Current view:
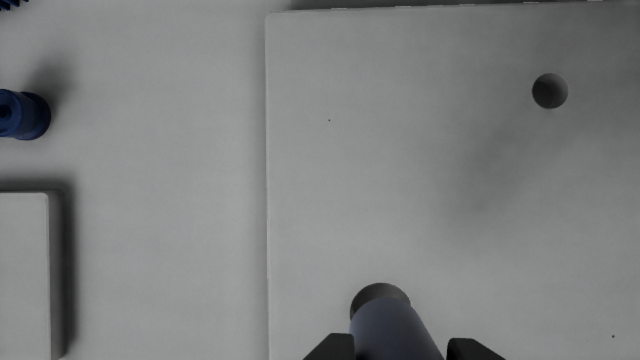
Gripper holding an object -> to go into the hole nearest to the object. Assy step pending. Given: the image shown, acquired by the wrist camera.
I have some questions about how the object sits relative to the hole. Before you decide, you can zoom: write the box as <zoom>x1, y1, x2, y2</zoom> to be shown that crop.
<zoom>270, 160, 470, 360</zoom>
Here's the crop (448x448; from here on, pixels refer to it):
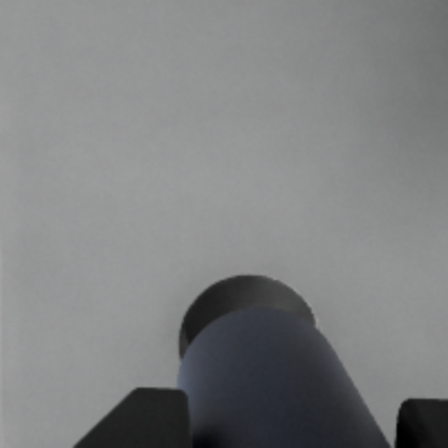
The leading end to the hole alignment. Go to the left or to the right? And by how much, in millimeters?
1 mm left
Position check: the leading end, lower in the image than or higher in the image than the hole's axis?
higher
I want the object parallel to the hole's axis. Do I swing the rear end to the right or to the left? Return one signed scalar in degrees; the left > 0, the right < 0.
4
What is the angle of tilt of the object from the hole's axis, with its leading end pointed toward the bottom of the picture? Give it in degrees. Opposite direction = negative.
1
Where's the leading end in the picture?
(260, 389)
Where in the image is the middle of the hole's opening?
(250, 345)
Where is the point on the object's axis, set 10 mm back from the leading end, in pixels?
(269, 417)
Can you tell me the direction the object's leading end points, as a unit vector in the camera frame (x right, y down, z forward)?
[0.02, 0.00, 1.00]
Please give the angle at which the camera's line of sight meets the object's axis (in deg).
14
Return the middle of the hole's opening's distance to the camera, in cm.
17.2 cm
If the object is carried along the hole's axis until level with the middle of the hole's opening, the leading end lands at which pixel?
(255, 315)
